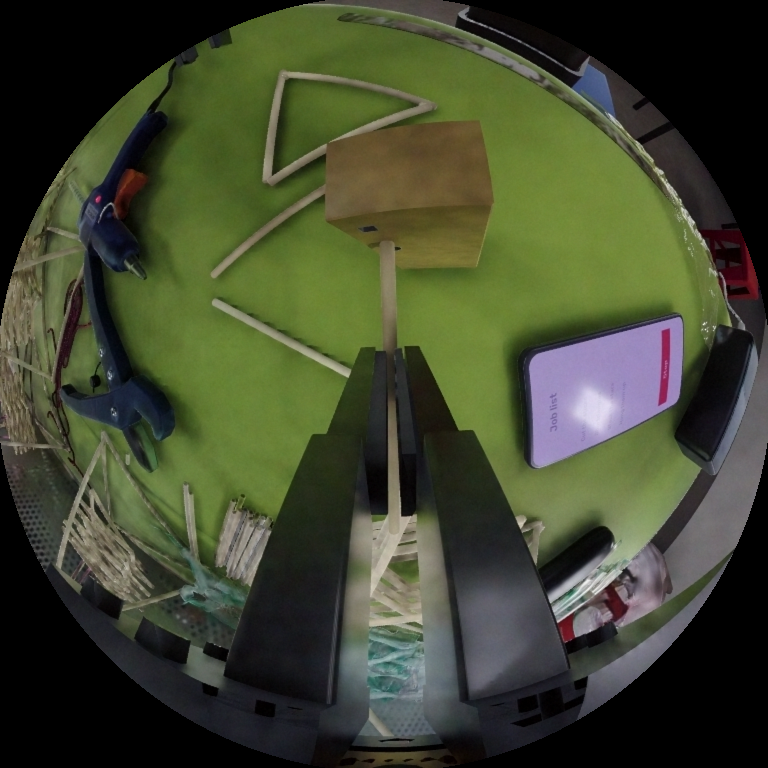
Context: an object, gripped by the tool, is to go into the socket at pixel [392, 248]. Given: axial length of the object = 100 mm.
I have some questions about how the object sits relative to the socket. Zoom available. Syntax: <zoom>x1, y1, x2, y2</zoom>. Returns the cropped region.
<zoom>300, 190, 430, 320</zoom>
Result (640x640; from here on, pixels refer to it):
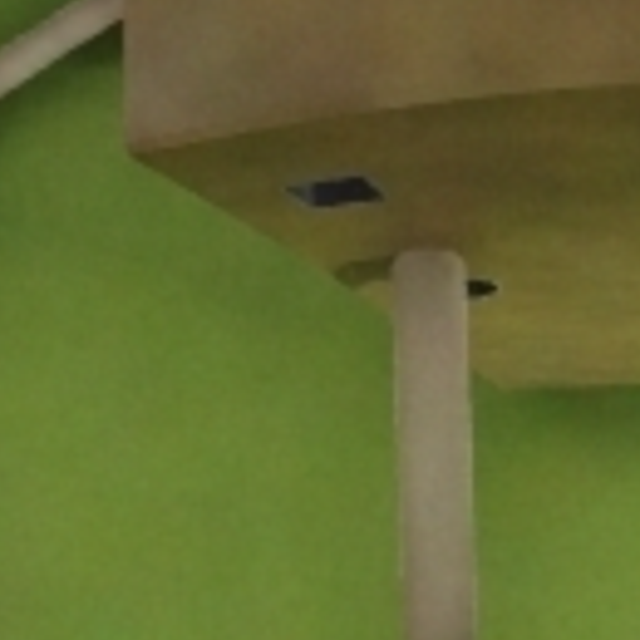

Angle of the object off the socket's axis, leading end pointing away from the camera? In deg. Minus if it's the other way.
1

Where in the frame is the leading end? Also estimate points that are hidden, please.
(427, 255)

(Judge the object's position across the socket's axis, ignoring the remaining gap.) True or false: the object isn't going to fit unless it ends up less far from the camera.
False

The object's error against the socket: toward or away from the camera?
Toward

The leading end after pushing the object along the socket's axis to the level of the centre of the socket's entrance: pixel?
(427, 252)

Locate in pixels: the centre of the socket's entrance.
(454, 289)

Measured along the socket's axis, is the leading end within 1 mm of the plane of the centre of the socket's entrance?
Yes

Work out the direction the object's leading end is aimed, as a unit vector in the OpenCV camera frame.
[-0.03, -0.97, -0.23]

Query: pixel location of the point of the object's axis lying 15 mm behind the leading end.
(435, 504)

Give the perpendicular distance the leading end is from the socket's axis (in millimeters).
9.7
